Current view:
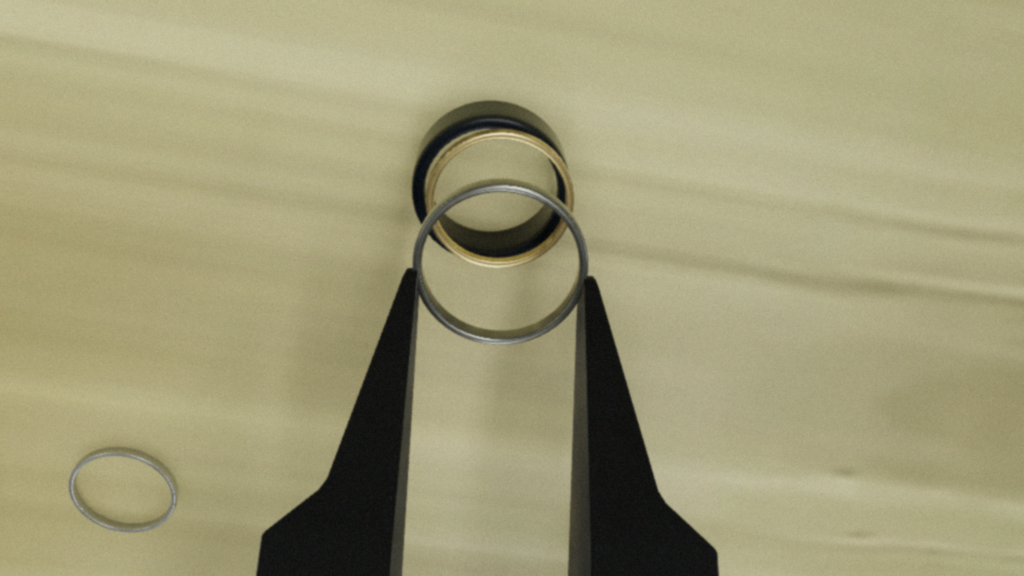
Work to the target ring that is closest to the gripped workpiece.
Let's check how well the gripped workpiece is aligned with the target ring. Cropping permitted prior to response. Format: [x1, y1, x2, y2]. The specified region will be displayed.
[340, 30, 700, 390]
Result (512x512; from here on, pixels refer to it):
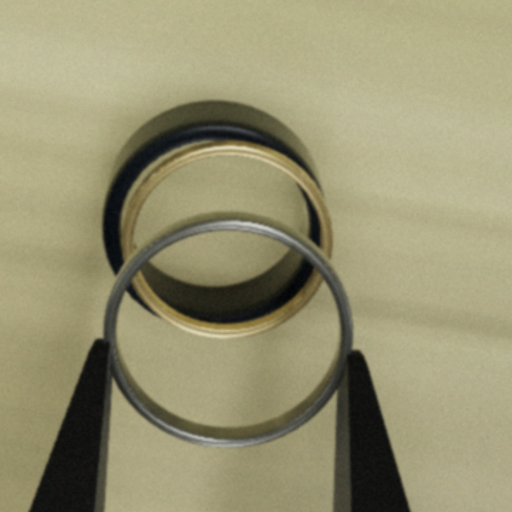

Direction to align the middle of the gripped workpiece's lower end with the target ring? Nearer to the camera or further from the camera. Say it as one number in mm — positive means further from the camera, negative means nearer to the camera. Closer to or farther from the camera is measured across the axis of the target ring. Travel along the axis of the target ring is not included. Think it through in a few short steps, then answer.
Leading end at (228, 327), target ring at (227, 246)
Gap along the axis ≈ 22.9 mm
Pushed straight on, it lands at (223, 220)
Its miss has a component of 25.7 px nearer to the camera
Scale that way ≈ 9.18 px/mm
Offset = 25.7 / 9.18 = 2.8 mm
Final answer: 2.8

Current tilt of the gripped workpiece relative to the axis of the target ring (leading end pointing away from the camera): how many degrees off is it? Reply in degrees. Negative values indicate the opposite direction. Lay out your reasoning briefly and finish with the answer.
If it were straight, the gripped workpiece would be seen about 28° from end-on
It's seen about 23° from end-on
Its tail end leans 28 - 23 = 5° nearer to the camera, so its leading end points further from the camera
Final answer: 5
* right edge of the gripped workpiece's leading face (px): (351, 321)
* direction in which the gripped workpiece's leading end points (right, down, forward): [-0.01, -0.42, 0.91]
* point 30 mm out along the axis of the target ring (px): (235, 397)
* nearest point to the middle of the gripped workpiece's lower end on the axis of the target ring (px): (233, 355)
